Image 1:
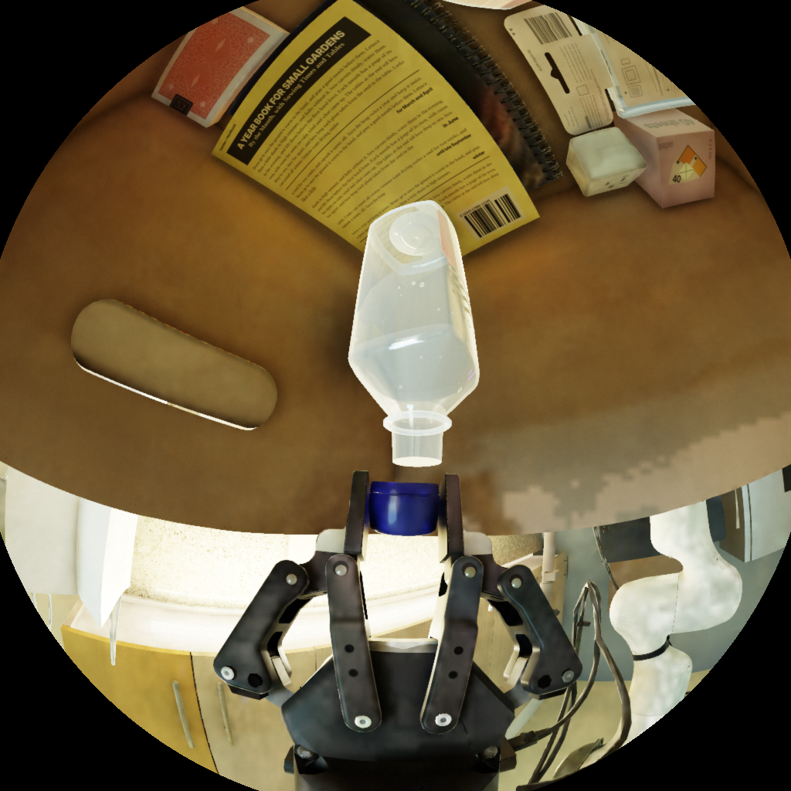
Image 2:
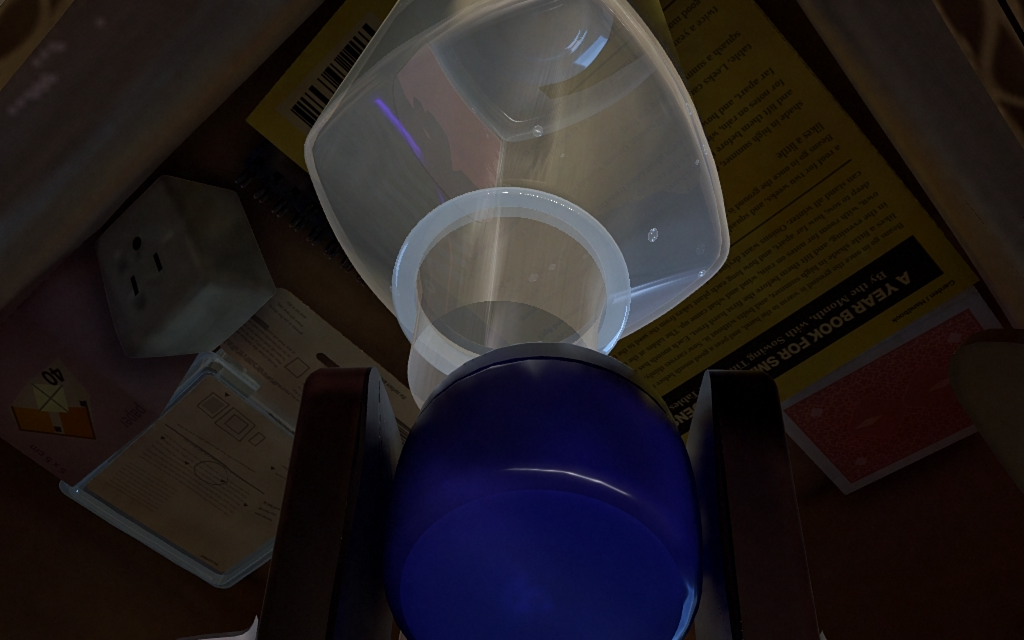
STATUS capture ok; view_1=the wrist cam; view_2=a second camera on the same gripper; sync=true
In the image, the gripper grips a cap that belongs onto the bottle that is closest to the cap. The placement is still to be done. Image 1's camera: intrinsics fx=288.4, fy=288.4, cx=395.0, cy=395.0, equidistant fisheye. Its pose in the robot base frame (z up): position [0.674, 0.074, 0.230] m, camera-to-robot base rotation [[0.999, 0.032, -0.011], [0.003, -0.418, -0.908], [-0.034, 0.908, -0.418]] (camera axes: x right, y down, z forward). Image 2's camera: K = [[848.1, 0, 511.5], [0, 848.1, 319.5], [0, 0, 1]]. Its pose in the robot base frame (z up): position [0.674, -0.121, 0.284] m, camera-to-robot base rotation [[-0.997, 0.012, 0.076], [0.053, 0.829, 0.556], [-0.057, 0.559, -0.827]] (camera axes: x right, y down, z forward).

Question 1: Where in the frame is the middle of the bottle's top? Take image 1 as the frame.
(417,462)

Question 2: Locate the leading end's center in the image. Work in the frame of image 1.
(404,482)

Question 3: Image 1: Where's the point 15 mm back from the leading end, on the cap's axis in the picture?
(403,515)

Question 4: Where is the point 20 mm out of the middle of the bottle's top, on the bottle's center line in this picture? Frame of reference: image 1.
(416,505)

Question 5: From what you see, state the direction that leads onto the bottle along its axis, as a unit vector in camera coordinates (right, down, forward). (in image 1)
[0.03, -0.91, 0.42]

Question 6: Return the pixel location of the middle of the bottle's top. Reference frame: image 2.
(501,380)

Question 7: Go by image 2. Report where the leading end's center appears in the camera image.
(545,455)

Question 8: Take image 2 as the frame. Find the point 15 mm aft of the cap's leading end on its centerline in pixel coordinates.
(542,547)

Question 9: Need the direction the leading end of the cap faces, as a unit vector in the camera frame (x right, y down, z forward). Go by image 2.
[0.05, -0.45, 0.89]

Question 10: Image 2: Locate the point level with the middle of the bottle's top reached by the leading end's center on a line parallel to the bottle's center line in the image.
(547,398)

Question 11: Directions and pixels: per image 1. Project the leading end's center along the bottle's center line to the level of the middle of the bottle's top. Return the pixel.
(405,460)

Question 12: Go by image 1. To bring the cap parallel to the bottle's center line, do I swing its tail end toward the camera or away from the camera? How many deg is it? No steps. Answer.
7 deg toward

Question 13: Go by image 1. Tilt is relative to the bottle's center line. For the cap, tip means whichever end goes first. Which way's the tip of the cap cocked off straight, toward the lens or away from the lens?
Toward

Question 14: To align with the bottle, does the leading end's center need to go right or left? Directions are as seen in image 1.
Right

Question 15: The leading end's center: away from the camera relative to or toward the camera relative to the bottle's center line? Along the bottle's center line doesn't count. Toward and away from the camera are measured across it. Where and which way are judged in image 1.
Toward

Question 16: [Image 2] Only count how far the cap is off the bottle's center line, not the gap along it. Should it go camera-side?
Yes.

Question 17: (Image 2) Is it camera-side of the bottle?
No.
